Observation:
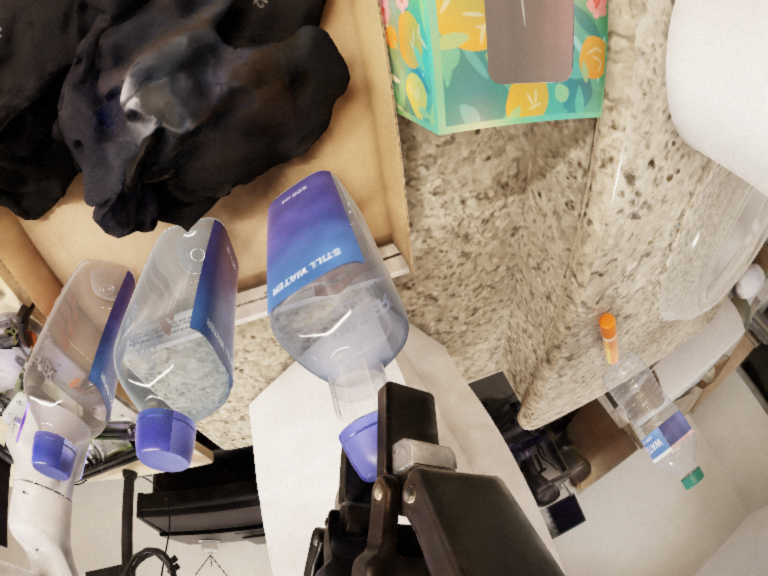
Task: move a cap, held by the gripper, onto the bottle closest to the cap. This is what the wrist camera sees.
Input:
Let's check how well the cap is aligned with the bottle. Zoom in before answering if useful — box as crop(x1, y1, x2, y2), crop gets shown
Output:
crop(300, 360, 420, 480)
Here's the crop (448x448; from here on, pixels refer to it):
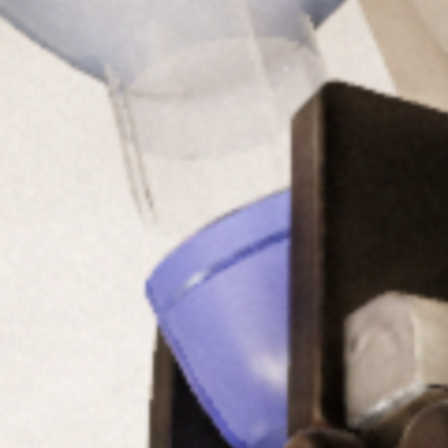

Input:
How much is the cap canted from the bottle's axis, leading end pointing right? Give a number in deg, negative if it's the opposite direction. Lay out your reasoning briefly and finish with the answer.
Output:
Leading end at (276, 234)
10 mm back along its center line: (313, 314)
If it were straight, that would be at (299, 314)
The difference has a component of 13.1 px right
At about 9.42 px/mm, that's 13.1 / 9.42 = 1.4 mm
Its tail end leans asin(1.4 / 10) = 8° that way, so its leading end points left
So: -8

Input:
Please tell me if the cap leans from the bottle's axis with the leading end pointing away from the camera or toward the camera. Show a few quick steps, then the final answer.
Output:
Leading end at (276, 234)
10 mm back along its center line: (313, 314)
If it were straight, that would be at (299, 314)
The difference has a component of 5.0 px away from the camera
At about 3.4 px/mm, that's 5.0 / 3.4 = 1.5 mm
Its tail end leans asin(1.5 / 10) = 9° that way, so its leading end points toward the camera
So: toward

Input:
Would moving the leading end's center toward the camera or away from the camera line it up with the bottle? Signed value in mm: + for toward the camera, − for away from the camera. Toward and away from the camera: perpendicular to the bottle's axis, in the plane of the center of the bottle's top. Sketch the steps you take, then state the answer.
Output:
Leading end at (276, 234), bottle at (244, 186)
Gap along the axis ≈ 5.8 mm
Pushed straight on, it lands at (263, 190)
Its miss has a component of 8.3 px away from the camera
Scale that way ≈ 4.12 px/mm
Offset = 8.3 / 4.12 = 2.0 mm
So: 2.0
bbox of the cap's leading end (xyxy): [140, 161, 407, 298]
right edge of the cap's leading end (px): (407, 178)
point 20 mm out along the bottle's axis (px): (290, 347)
